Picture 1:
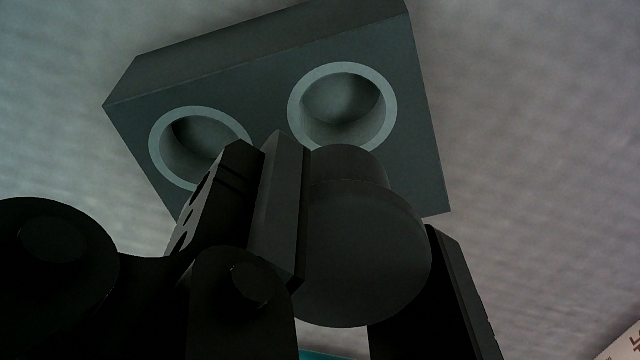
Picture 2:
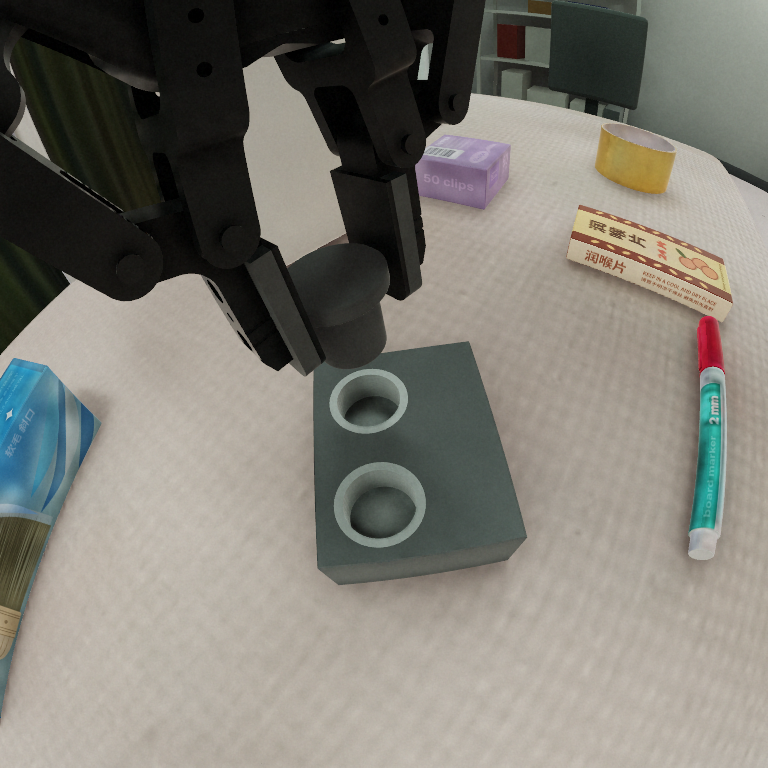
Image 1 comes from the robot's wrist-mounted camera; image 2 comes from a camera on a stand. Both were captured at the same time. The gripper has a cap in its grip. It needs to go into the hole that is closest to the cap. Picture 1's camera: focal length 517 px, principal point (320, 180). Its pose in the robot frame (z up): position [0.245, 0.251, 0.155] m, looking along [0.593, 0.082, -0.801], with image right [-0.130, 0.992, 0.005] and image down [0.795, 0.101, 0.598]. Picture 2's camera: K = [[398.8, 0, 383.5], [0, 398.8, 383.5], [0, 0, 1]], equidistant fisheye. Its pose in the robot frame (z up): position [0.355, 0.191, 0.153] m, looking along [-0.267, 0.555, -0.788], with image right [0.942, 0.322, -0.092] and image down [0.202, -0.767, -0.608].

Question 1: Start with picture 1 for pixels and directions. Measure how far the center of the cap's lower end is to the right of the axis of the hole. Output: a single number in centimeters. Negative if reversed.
-0.20
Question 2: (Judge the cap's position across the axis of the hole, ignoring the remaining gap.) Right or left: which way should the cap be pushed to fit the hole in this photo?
It should be pushed to the right.
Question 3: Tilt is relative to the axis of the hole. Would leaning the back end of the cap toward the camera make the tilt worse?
Yes
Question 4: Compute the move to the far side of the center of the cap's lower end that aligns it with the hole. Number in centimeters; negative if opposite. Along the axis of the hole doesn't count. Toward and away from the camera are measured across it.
0.04
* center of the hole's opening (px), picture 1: (341, 113)
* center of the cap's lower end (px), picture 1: (338, 184)
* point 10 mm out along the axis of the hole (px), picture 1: (343, 132)
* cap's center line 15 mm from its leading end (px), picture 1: (341, 225)
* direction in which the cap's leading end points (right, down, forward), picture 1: [0.00, -0.53, 0.85]
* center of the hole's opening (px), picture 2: (368, 399)
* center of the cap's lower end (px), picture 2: (353, 344)
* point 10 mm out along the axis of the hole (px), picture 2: (364, 382)
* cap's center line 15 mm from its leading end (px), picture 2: (341, 308)
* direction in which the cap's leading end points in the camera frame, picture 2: [0.18, 0.61, 0.77]
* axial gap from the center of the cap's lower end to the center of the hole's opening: 3.16 cm
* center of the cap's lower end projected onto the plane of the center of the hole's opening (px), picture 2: (366, 403)
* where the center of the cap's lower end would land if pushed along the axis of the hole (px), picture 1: (334, 112)
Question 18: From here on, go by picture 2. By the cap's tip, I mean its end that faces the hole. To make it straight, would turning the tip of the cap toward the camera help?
No
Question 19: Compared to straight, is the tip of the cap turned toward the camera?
Yes
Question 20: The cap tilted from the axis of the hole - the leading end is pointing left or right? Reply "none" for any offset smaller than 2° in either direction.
right
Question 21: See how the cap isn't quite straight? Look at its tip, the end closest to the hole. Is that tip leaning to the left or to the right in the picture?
Right
